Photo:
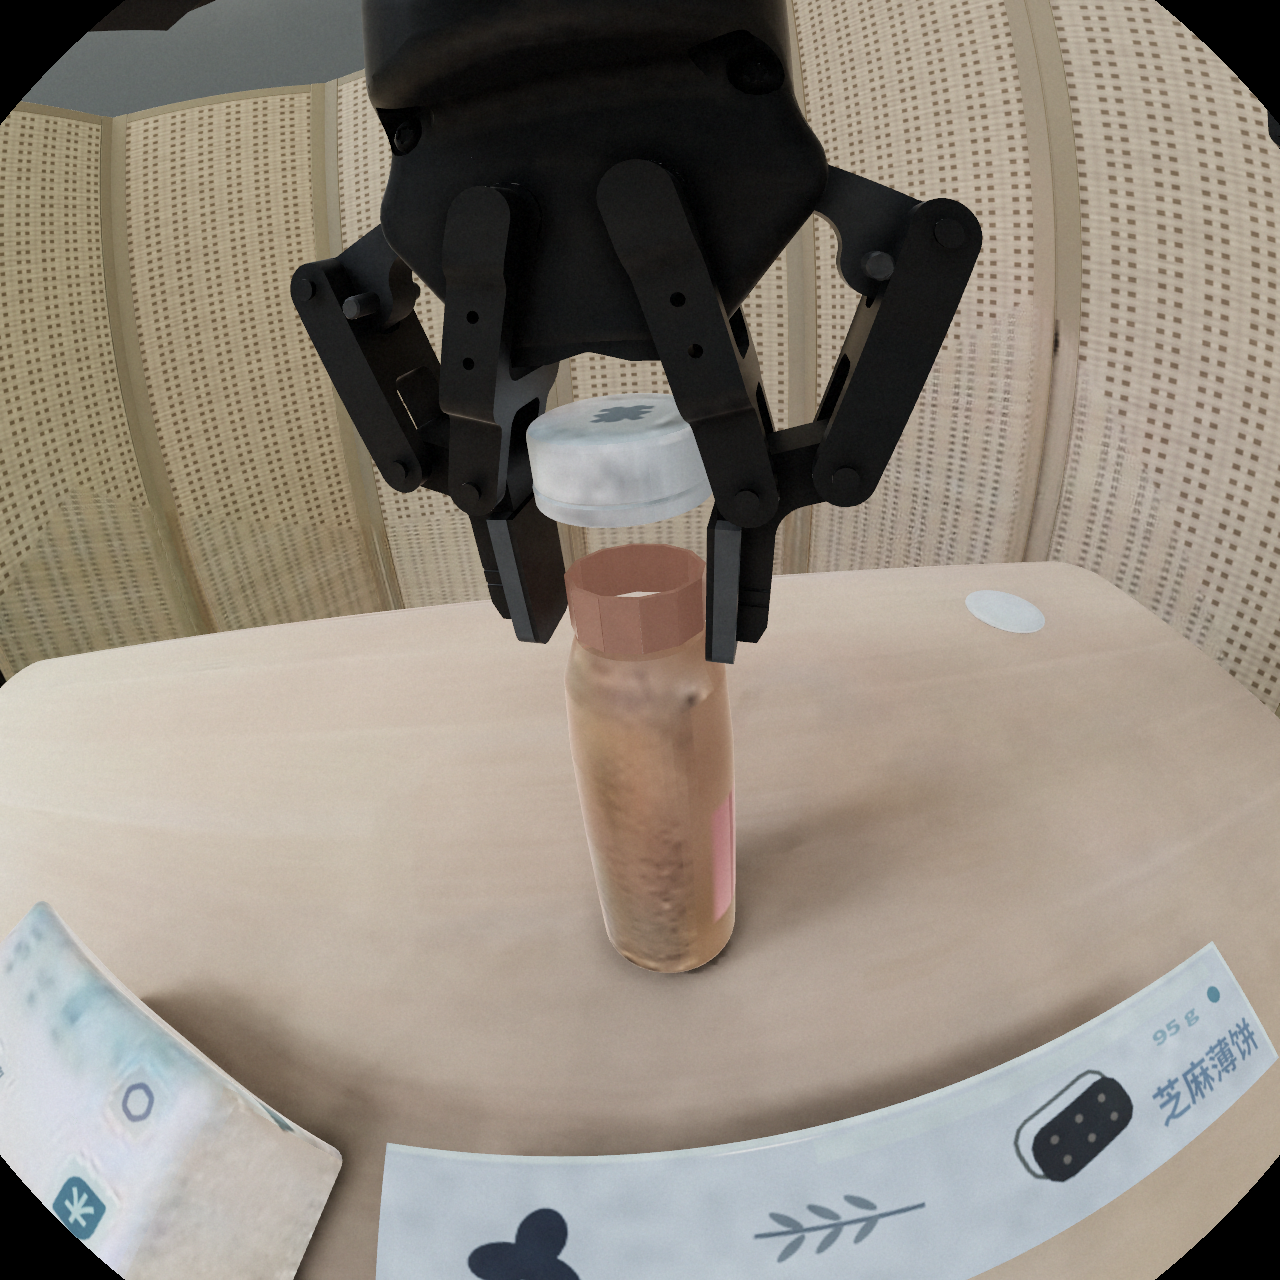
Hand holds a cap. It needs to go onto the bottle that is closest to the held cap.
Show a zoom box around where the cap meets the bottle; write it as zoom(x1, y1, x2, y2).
zoom(520, 410, 850, 740)
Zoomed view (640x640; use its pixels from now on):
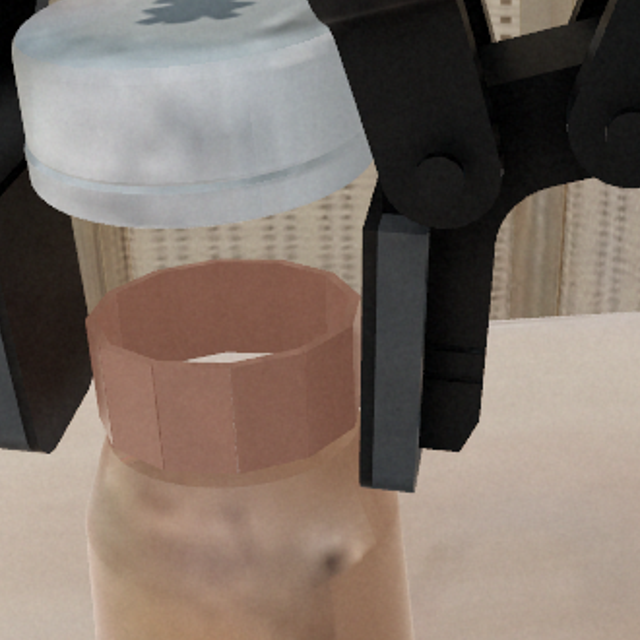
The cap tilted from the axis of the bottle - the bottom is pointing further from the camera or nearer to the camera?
Further
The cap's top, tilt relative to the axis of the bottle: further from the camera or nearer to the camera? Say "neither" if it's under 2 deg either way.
Nearer
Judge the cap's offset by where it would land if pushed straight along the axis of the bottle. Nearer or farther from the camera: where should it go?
farther
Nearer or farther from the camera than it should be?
nearer
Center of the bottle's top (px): (222, 305)
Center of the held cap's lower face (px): (203, 149)
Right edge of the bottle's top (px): (360, 296)
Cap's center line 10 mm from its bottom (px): (194, 69)
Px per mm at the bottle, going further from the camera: 3.1
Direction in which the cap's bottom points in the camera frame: [0.09, 0.78, 0.62]
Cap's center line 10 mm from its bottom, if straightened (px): (197, 66)
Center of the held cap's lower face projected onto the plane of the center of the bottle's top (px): (215, 316)
